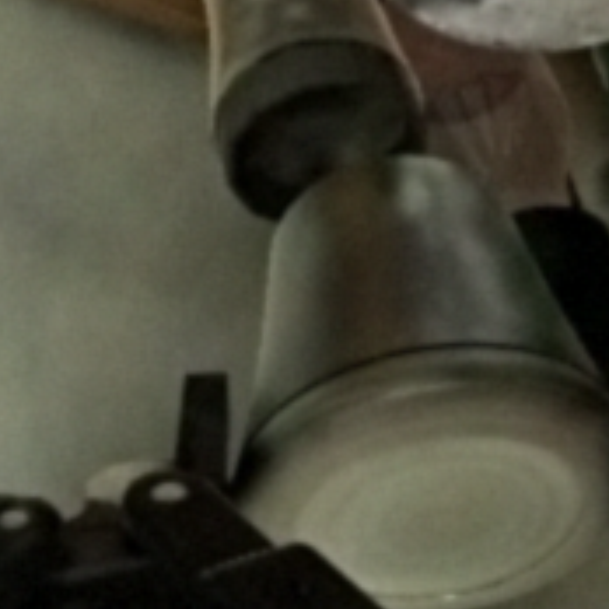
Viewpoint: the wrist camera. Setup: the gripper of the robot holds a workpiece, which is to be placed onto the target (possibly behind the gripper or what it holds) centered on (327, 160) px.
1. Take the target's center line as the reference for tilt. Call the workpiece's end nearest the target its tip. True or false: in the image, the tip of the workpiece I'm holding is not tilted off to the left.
True

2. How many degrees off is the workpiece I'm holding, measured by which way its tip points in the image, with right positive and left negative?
2.0°

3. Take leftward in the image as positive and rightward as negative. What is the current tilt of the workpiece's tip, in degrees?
-2.0°

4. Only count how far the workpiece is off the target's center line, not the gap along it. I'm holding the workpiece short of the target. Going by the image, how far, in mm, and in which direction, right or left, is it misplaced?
8.8 mm, right

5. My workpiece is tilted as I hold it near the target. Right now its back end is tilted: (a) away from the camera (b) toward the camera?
b
